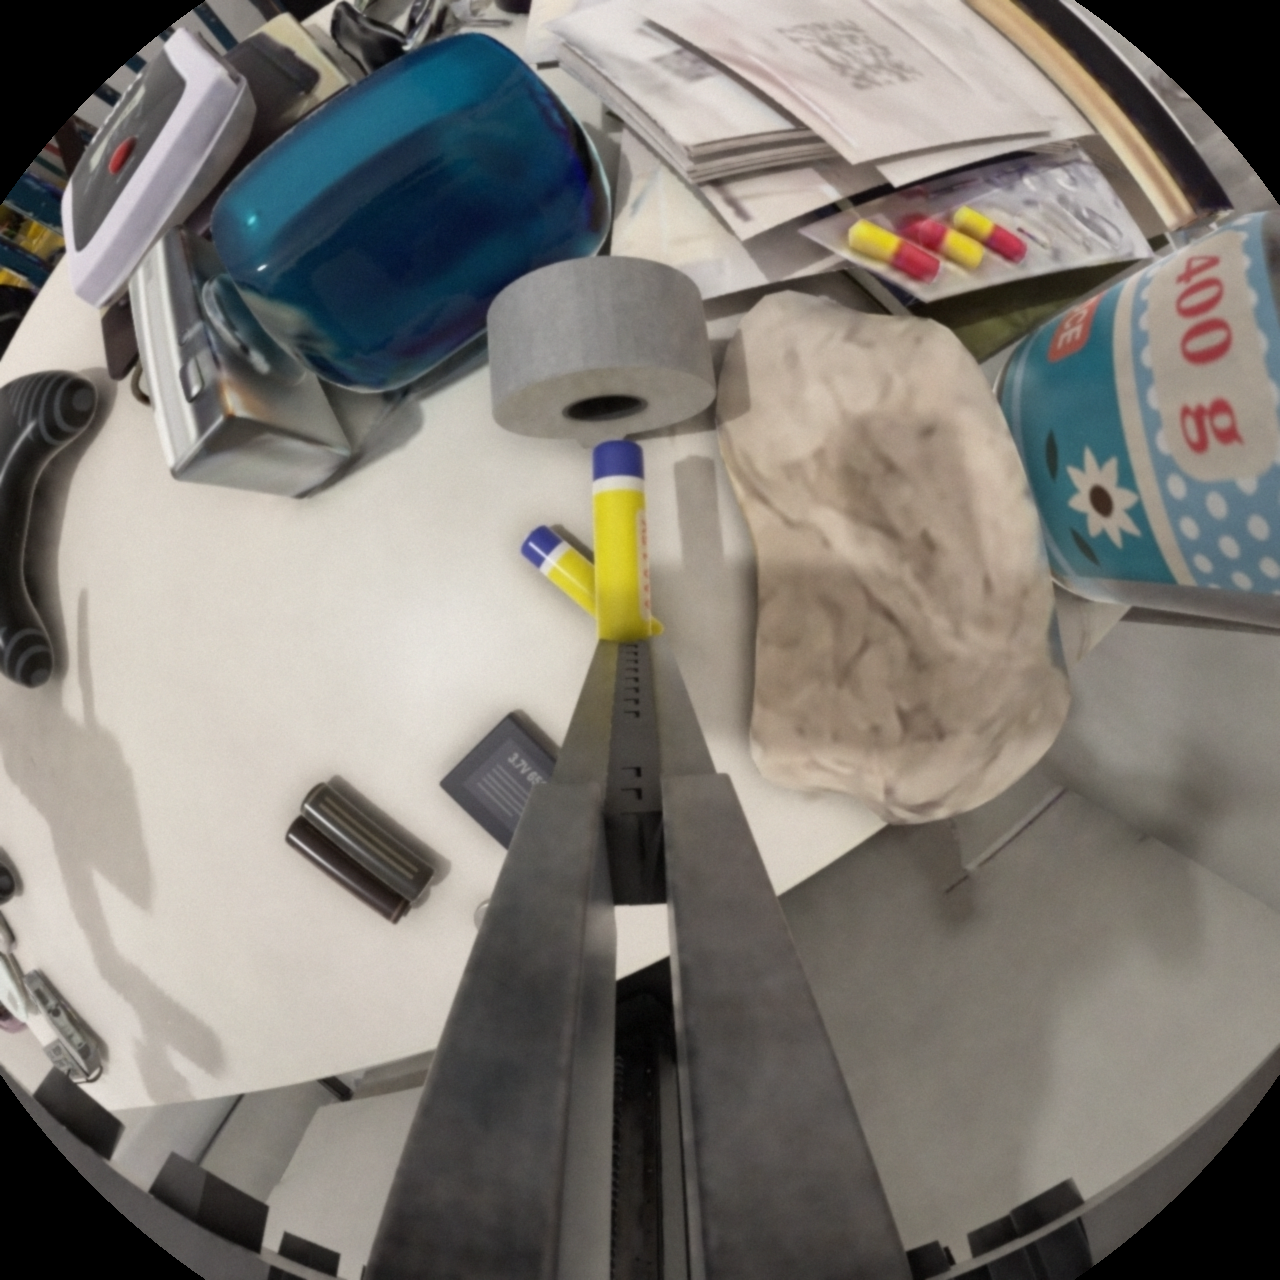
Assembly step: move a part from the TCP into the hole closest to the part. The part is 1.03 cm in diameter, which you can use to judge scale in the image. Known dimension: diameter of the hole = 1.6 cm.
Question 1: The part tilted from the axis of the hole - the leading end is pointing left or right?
Right
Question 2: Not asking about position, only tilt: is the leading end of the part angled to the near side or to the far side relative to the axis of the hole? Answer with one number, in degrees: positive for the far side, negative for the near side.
7
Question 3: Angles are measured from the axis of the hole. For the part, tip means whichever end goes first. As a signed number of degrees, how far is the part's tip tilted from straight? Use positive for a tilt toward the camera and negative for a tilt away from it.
-7°
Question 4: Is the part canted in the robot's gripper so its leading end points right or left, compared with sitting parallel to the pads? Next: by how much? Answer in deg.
Right, 1°
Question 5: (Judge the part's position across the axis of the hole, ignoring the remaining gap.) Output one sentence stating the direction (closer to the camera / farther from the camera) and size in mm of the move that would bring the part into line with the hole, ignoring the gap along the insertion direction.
Move it 5 mm farther from the camera.
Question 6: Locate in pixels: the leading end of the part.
(617, 441)
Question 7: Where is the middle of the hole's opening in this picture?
(604, 408)
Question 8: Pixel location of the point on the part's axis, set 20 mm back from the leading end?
(620, 538)
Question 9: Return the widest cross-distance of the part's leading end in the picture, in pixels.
46 px
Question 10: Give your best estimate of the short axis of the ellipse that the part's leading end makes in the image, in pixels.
16 px
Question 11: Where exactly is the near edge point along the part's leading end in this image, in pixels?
(617, 433)
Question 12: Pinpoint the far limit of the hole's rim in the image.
(606, 419)
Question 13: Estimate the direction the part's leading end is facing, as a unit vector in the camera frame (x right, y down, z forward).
[-0.04, -1.00, -0.01]
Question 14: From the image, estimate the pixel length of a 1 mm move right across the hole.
4.7
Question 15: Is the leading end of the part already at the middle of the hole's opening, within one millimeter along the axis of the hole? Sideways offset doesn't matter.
No
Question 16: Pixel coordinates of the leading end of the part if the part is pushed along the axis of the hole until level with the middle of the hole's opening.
(612, 400)
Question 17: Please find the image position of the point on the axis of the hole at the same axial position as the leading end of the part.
(609, 448)
